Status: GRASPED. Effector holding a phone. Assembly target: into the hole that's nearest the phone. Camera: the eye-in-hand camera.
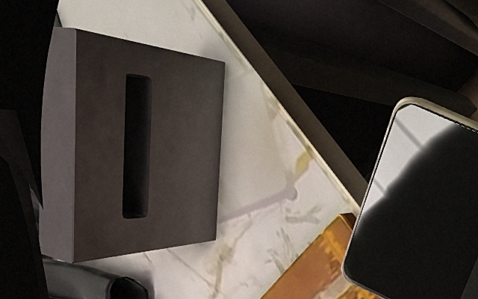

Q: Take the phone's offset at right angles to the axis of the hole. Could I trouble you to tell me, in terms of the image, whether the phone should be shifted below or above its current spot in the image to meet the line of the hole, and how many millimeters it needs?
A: Below, 1 mm
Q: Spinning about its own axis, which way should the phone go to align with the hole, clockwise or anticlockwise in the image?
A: It should go clockwise.
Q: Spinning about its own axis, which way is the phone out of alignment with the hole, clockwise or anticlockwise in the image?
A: It's out anticlockwise.
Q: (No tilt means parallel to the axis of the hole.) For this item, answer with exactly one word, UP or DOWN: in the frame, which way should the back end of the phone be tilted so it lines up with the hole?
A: UP
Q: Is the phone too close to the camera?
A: Yes.
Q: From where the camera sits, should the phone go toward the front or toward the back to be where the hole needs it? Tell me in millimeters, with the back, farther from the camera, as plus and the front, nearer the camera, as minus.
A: +25 mm
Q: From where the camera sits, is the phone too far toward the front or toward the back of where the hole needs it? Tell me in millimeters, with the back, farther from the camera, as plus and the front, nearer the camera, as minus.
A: -25 mm
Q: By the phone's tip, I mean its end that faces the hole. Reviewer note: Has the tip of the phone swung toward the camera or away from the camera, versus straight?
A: The tip has swung 13° toward the camera.
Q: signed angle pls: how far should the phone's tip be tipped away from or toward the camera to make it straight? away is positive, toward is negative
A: +13°
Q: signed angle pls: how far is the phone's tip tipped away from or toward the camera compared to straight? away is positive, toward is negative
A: -13°
